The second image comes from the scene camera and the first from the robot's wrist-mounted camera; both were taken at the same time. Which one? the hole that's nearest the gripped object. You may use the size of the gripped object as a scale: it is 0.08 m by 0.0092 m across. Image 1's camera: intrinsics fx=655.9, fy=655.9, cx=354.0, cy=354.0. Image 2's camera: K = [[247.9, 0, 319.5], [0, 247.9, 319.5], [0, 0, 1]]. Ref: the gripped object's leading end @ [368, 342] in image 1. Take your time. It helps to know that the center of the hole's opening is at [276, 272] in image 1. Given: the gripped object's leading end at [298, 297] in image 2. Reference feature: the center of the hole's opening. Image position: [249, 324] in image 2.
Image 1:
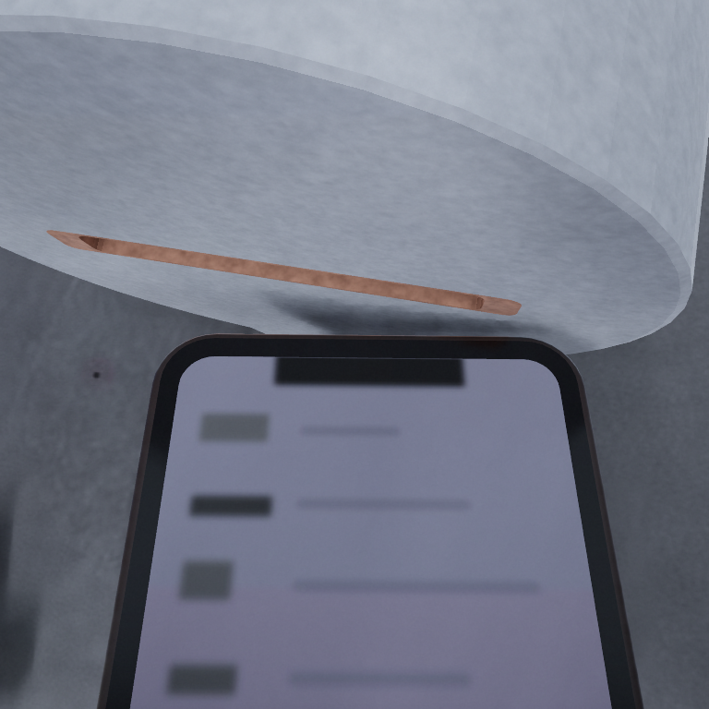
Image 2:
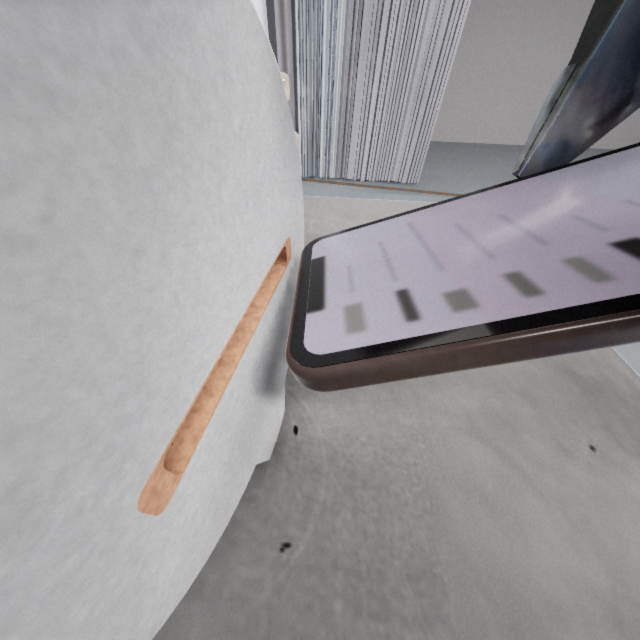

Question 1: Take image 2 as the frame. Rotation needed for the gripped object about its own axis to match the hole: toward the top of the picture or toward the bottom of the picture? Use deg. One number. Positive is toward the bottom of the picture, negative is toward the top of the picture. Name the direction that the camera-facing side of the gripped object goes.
4
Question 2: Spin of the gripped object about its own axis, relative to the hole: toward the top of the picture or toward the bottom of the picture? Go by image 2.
up
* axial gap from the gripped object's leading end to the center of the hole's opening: 10.1 mm
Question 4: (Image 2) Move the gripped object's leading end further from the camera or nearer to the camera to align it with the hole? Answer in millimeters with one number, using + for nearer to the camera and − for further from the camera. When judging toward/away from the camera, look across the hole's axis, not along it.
16.7
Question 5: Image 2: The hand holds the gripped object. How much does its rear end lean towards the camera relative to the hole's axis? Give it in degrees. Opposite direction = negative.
6
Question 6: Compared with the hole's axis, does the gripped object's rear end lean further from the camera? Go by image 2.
no
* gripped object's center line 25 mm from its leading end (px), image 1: [369, 464]
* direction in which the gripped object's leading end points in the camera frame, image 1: [0.01, -0.87, 0.48]
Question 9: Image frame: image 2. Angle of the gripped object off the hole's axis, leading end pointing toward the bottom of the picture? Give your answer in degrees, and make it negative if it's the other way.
21
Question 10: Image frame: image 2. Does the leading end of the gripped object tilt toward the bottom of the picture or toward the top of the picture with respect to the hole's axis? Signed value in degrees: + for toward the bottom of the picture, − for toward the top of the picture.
21
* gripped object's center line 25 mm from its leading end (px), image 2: [365, 280]
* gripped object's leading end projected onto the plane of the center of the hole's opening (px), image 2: [271, 293]
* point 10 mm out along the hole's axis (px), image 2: [280, 329]
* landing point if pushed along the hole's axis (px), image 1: [377, 293]
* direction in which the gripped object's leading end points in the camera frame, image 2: [-0.95, 0.21, 0.21]
